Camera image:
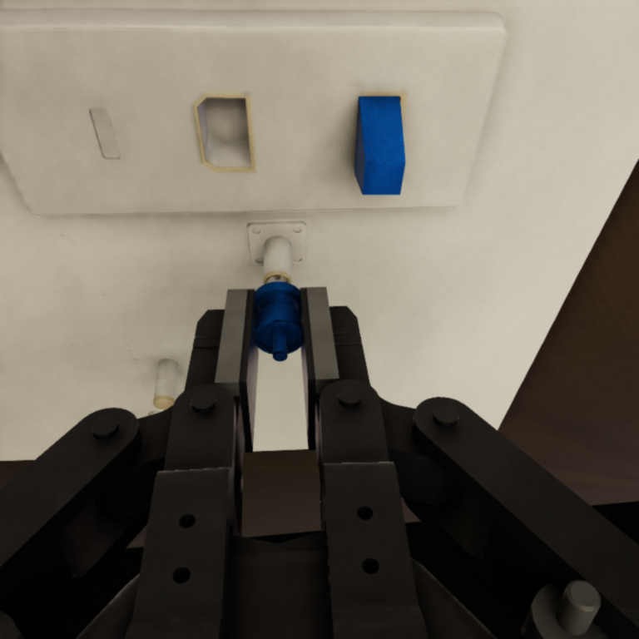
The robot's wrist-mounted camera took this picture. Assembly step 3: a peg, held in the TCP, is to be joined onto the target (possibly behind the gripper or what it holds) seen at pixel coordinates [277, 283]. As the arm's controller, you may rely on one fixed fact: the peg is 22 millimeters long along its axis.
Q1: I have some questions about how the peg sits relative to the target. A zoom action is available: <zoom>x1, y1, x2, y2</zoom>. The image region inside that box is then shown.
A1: <zoom>170, 210, 370, 410</zoom>
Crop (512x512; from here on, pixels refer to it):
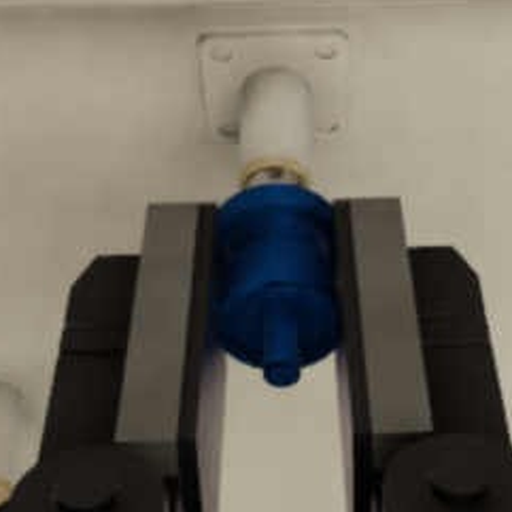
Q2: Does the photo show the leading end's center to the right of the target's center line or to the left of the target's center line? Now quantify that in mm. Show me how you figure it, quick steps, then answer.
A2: Leading end at [276, 229], target at [275, 188]
Gap along the axis ≈ 10.0 mm
Pushed straight on, it lands at [275, 160]
Its miss has a component of 0.6 px to the right
Scale that way ≈ 8.99 px/mm
Offset = 0.6 / 8.99 = 0.1 mm
Final answer: 0.1 mm right
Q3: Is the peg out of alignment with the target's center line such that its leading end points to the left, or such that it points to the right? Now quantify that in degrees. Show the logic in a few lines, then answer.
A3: Leading end at [276, 229]
20 mm back along its center line: [279, 363]
If it were straight, that would be at [279, 384]
The difference has a component of 0.5 px to the right
At about 10.23 px/mm, that's 0.5 / 10.23 = 0.0 mm
Its rear end leans asin(0.0 / 20) = 0° that way
Final answer: 0 deg
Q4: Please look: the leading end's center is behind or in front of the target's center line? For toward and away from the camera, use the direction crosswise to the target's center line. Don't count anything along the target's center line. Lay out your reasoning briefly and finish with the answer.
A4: Leading end at [276, 229], target at [275, 188]
Gap along the axis ≈ 10.0 mm
Pushed straight on, it lands at [275, 160]
Its miss has a component of 28.5 px toward the viewer
Scale that way ≈ 6.03 px/mm
Offset = 28.5 / 6.03 = 4.7 mm
Final answer: in front
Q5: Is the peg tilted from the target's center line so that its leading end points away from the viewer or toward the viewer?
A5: away
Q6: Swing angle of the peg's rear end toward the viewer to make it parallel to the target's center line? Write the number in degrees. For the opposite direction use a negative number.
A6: -9
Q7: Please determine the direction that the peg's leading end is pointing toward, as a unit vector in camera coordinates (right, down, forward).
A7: [-0.06, -0.68, 0.73]
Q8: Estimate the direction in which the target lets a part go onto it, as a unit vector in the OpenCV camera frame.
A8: [-0.05, -0.78, 0.62]
